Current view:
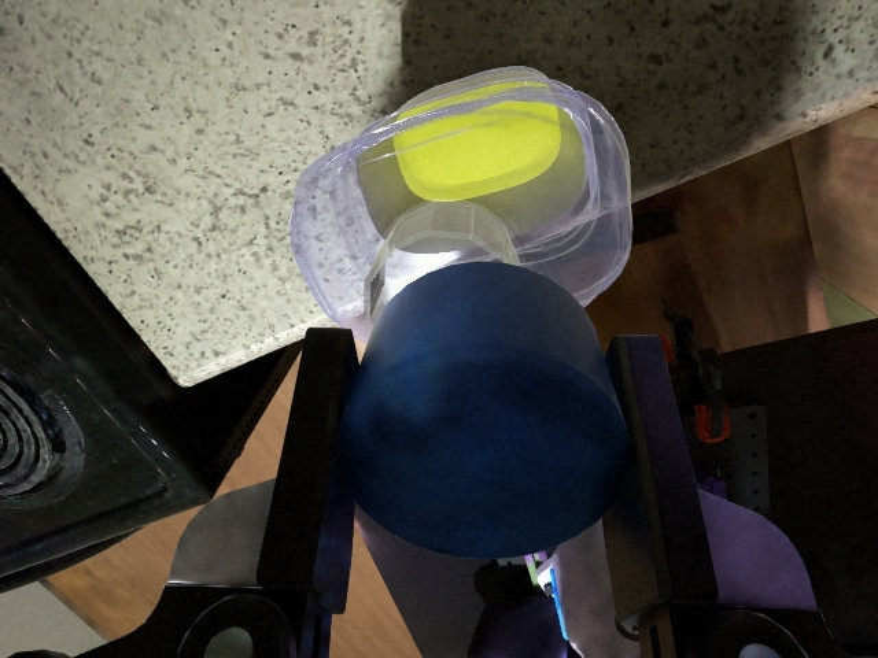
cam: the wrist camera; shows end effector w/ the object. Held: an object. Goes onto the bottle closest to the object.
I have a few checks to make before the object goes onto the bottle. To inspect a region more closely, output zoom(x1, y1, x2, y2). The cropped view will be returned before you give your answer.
zoom(320, 180, 700, 560)
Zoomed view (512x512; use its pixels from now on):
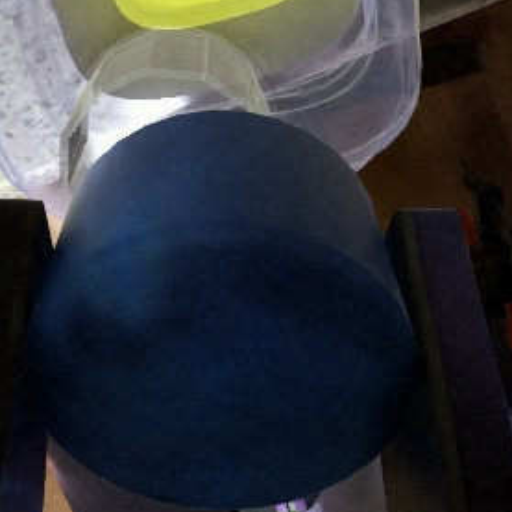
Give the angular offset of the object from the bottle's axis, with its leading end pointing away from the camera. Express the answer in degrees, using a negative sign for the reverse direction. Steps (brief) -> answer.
If it were straight, the object would be seen about 31° from end-on
It's seen about 36° from end-on
Its tail end leans 36 - 31 = 5° farther from the camera, so its leading end points closer to the camera
So: -5
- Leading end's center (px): (218,245)
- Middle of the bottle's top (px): (166,172)
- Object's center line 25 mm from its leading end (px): (218,381)
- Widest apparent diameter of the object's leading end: 308 px
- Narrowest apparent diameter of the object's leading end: 252 px
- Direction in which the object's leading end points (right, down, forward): [0.07, -0.53, 0.84]
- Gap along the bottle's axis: 22.7 mm
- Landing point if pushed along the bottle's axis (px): (218,173)
